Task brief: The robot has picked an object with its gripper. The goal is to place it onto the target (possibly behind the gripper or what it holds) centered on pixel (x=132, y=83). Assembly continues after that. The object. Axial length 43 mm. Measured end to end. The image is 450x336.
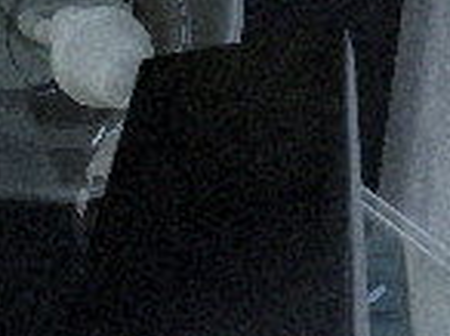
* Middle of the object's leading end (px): [188, 170]
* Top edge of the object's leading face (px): [201, 51]
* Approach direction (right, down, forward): [-0.41, -0.24, 0.88]
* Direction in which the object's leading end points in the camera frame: [-0.57, -0.40, 0.71]
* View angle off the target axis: 23°
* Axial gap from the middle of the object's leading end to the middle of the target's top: 27 mm
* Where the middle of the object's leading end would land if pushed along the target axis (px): [129, 110]

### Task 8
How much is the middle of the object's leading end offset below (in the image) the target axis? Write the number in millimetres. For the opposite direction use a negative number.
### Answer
+5

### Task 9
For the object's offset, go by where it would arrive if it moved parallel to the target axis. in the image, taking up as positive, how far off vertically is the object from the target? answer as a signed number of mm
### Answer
-5 mm

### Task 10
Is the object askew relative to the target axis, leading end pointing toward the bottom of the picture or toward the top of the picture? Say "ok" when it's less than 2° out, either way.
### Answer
Up

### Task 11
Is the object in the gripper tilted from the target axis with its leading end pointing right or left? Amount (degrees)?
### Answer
Left, 12°

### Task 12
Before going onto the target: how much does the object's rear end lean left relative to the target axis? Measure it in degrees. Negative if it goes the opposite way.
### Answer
-12
